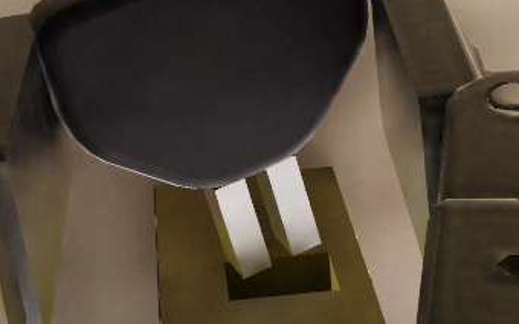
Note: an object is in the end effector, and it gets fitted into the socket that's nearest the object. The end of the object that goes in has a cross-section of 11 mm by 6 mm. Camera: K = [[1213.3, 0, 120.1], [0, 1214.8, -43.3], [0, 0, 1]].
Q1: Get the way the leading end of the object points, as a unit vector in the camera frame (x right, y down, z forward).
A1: [0.30, 0.91, 0.29]
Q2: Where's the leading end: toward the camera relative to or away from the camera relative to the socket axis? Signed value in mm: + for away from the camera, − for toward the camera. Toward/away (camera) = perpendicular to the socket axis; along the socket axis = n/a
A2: +1.8
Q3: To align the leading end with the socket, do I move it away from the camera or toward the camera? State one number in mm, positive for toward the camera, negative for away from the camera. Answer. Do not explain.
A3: +1.8
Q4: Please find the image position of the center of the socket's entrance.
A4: (280, 275)
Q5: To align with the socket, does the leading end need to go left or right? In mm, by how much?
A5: right, 0.6 mm
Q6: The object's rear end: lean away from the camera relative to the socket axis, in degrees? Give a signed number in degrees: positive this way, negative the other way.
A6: -1
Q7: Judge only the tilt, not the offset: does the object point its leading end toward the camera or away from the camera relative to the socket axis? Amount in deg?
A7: away, 1°
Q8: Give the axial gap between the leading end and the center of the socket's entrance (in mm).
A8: 2.6 mm
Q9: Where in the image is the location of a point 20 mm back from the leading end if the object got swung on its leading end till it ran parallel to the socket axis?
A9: (260, 108)
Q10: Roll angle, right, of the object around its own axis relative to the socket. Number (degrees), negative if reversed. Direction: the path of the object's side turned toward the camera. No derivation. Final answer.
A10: +17
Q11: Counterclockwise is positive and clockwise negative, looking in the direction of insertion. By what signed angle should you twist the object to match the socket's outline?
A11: -17°
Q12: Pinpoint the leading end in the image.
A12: (273, 250)
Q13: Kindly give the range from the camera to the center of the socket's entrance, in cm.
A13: 16.1 cm
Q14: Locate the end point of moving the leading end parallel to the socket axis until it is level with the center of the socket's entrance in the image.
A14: (275, 268)
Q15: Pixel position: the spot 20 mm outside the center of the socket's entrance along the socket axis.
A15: (267, 133)
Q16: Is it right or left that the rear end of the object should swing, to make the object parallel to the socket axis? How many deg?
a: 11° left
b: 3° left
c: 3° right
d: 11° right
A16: d
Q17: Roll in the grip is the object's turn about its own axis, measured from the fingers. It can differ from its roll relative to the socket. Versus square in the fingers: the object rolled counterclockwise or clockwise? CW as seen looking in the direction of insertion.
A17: counterclockwise
